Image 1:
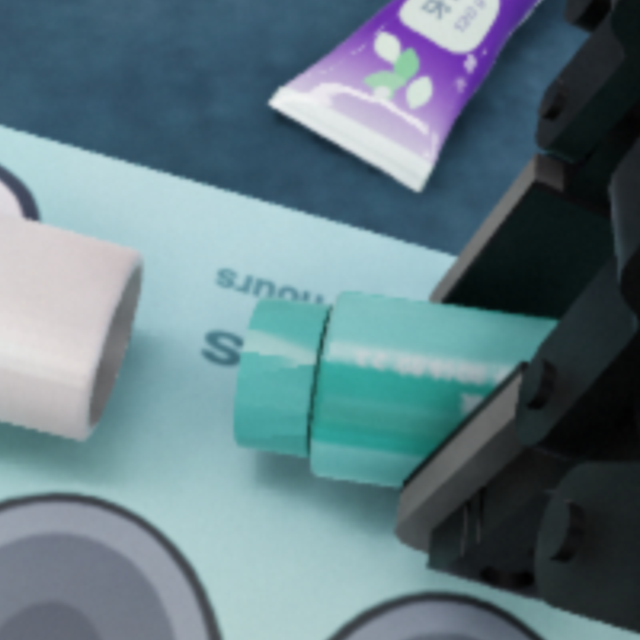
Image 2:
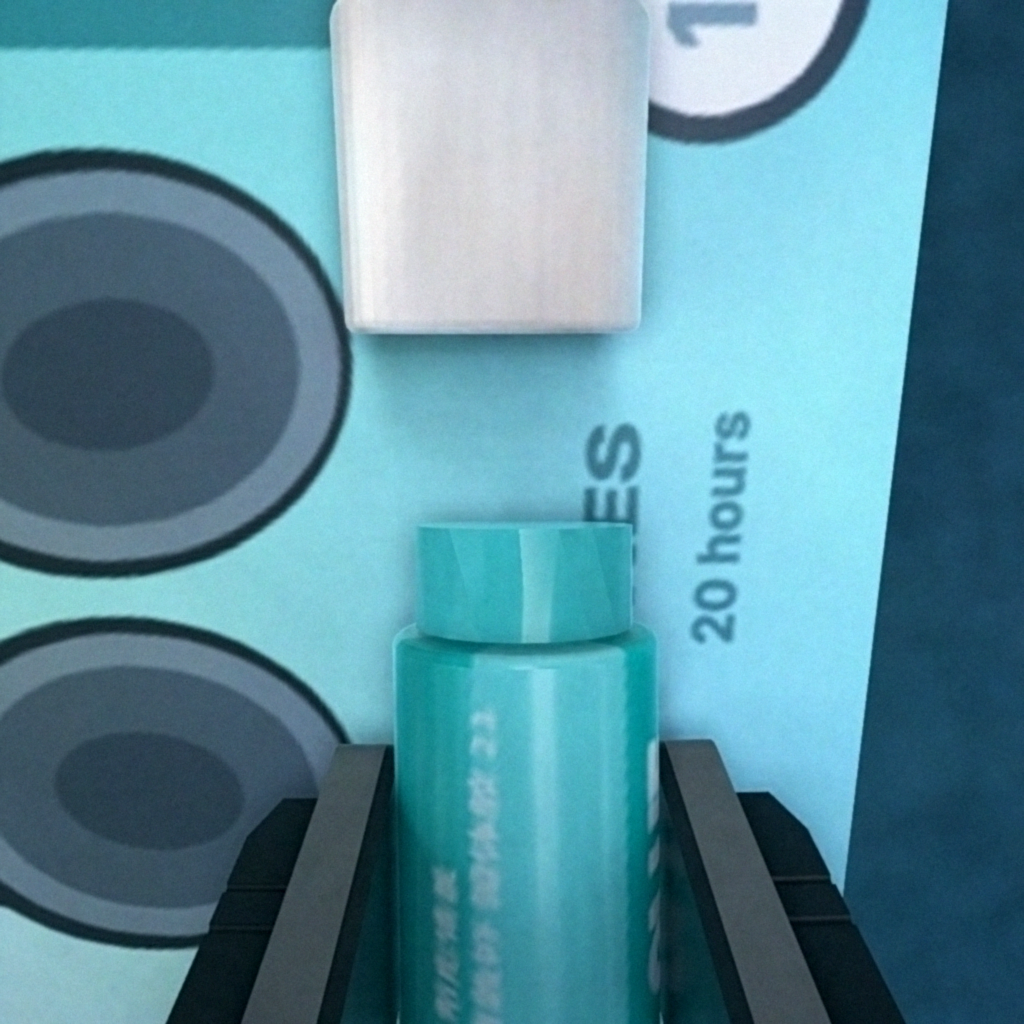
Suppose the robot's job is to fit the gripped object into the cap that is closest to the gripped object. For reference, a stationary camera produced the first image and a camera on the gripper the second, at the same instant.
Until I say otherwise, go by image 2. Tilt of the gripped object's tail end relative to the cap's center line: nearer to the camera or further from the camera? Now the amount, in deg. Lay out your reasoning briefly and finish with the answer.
Leading end at (523, 523)
30 mm back along its center line: (526, 829)
If it were straight, that would be at (523, 797)
The difference has a component of 37.1 px nearer to the camera
At about 6.02 px/mm, that's 37.1 / 6.02 = 6.2 mm
Its tail end leans asin(6.2 / 30) = 12° that way, so its leading end points further from the camera
So: nearer, 12°
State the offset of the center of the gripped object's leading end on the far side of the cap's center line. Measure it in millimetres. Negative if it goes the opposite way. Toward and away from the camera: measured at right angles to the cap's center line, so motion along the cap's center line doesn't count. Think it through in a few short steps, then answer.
Image 2: leading end at (523, 523), cap at (493, 332)
Image 1: leading end at (252, 371), cap at (116, 345)
Let g be the gap along the axis, d the offset away from image 2's camera, and s the offset to the right in image 2
s ≈ 2.7 mm
In image 2 it looks 18.0 mm out along the axis: 1.0 g - 0.01 d = 18.0
In image 1 it looks -1.4 mm across the axis (down is positive): 0.53 d - 0.85 s = -1.4
Solving: g = 18.0 mm, d = 1.7 mm
So: 1.7
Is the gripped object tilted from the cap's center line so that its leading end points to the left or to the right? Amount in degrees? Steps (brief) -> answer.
Leading end at (523, 523)
30 mm back along its center line: (526, 829)
If it were straight, that would be at (523, 797)
The difference has a component of 2.6 px to the right
At about 9.81 px/mm, that's 2.6 / 9.81 = 0.3 mm
Its tail end leans asin(0.3 / 30) = 1° that way, so its leading end points to the left
So: left, 1°
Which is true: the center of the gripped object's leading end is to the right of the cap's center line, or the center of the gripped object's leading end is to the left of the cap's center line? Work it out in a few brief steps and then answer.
Leading end at (523, 523), cap at (493, 332)
Gap along the axis ≈ 18.0 mm
Pushed straight in, it lands at (523, 332)
Its miss has a component of 30.3 px to the right
Scale that way ≈ 11.08 px/mm
Offset = 30.3 / 11.08 = 2.7 mm
So: right
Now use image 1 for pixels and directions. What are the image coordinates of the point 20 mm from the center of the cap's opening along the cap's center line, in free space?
(264, 384)
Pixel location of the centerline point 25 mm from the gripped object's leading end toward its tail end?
(432, 396)
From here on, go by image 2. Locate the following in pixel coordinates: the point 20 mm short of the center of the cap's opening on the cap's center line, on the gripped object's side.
(494, 548)
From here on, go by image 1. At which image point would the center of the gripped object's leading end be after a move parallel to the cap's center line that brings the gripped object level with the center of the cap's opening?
(121, 336)
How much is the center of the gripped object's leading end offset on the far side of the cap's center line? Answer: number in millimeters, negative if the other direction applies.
3.0
